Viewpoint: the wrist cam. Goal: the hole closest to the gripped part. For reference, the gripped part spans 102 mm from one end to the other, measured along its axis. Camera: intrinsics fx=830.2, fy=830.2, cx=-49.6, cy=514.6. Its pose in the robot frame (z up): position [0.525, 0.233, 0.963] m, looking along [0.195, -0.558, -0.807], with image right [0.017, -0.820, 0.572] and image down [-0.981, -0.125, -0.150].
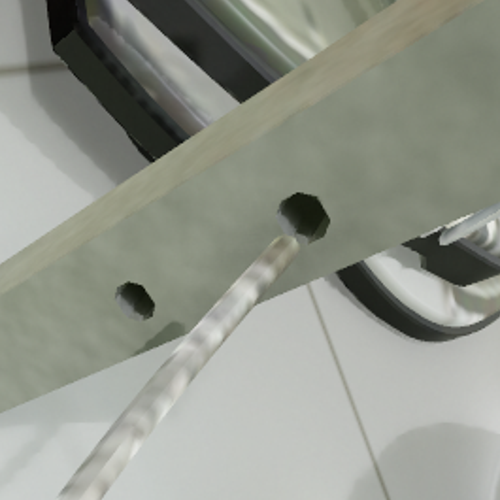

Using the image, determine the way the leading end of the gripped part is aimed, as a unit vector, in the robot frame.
[0.76, -0.65, 0.02]
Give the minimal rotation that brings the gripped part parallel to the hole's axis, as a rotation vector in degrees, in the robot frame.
[1, 1, 1]
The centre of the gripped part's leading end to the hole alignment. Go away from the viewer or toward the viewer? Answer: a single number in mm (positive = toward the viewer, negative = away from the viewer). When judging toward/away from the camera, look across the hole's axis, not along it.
-3.6
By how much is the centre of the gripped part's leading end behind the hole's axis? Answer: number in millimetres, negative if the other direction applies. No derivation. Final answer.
-3.6
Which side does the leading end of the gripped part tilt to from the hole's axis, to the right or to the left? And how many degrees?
1° right
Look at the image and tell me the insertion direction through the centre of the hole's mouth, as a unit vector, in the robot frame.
[0.76, -0.64, 0.00]
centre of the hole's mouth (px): [302, 219]
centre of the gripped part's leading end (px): [286, 247]
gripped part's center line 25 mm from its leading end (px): [210, 353]
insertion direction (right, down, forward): [0.54, -0.67, 0.51]
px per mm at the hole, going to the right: 7.0
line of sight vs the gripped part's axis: 34°
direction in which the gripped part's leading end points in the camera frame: [0.56, -0.67, 0.49]
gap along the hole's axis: 13.2 mm
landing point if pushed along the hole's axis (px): [317, 199]
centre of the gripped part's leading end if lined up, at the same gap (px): [271, 266]
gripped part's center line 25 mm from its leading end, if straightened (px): [215, 353]
